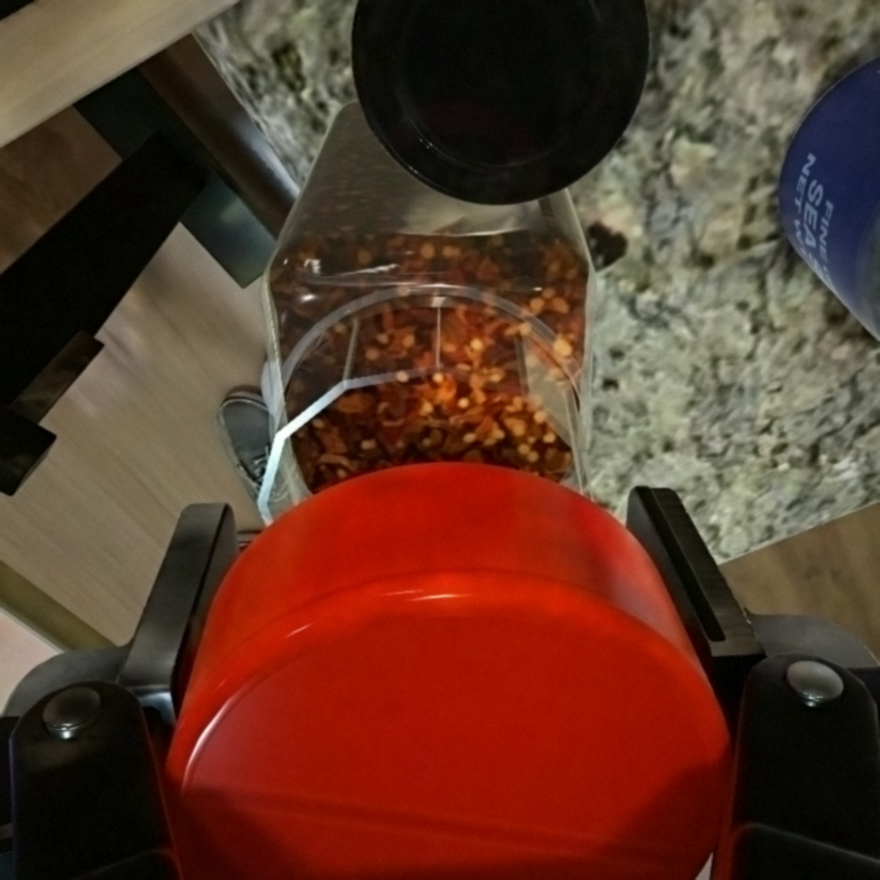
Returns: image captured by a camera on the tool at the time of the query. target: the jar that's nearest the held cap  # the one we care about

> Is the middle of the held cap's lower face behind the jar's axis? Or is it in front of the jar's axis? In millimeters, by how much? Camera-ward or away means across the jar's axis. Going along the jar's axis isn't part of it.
In front, 0.3 mm
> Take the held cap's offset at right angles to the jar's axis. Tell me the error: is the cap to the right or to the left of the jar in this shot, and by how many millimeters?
To the right, 2.3 millimeters
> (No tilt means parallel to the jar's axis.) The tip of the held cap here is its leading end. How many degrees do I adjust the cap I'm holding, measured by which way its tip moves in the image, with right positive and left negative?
3°
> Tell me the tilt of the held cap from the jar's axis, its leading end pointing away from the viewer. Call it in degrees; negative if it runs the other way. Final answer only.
+8
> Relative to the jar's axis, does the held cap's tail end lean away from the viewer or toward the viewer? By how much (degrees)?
Toward, 8°
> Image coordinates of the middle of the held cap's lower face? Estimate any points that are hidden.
(440, 670)
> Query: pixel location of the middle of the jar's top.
(427, 512)
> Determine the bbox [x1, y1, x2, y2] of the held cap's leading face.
[202, 461, 674, 834]
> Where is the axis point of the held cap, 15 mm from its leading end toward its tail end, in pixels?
(448, 768)
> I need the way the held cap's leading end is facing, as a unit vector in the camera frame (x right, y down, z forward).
[-0.05, -0.44, 0.90]
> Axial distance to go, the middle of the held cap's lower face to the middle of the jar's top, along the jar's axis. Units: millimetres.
30.0 mm
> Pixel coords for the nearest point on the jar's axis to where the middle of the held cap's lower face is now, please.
(421, 671)
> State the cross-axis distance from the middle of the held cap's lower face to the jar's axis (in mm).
2.3 mm
